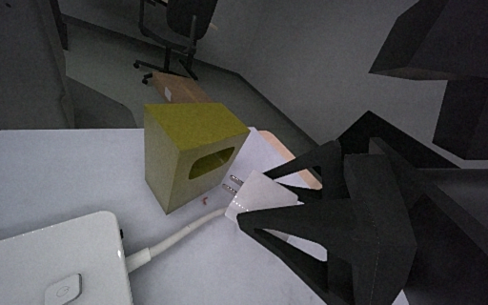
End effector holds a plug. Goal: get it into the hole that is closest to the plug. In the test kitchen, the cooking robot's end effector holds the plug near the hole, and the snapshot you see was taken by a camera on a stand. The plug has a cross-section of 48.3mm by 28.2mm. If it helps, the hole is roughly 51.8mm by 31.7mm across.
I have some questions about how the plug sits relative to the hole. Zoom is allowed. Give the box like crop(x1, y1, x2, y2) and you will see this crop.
crop(150, 120, 280, 250)
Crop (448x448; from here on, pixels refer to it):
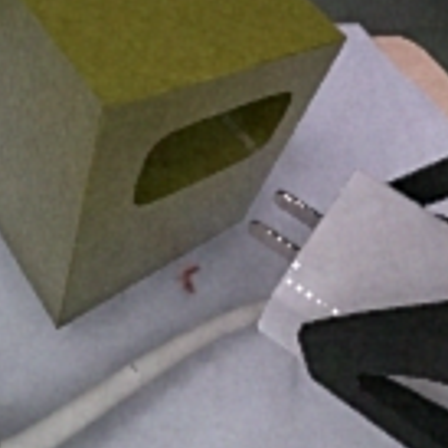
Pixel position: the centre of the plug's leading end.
[262, 208]
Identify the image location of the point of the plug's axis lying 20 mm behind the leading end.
[323, 249]
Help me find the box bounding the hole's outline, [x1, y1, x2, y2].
[133, 91, 291, 206]
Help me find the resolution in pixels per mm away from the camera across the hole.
1.4
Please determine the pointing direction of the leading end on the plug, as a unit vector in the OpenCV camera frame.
[-0.84, -0.51, 0.16]
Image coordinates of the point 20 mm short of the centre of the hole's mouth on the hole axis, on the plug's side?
[263, 197]
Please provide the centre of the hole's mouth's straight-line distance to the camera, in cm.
14.2 cm
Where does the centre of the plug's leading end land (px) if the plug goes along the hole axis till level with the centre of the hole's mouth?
[216, 153]
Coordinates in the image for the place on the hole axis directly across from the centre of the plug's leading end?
[266, 200]
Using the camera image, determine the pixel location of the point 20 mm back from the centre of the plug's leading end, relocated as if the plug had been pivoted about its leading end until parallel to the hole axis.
[309, 265]
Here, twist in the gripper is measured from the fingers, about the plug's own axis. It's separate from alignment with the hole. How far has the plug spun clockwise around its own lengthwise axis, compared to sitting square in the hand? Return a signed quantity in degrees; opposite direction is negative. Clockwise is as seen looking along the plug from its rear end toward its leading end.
-8
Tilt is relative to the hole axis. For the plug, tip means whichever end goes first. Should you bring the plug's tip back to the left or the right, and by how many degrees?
The right, 16°
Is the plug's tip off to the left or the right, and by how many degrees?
The left, 16°
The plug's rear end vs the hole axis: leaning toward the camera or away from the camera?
away
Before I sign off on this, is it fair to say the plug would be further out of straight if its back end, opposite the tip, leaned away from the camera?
Yes
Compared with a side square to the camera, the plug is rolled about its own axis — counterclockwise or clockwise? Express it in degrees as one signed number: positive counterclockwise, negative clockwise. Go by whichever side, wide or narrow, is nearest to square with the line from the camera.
-35
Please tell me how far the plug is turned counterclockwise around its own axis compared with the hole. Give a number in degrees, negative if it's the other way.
6
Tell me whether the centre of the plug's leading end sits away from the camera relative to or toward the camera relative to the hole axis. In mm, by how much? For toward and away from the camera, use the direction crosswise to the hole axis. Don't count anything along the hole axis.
Unclear from this view: somewhere between 1.0 mm toward and 9.0 mm away. I'd look again from closer, or from another side.
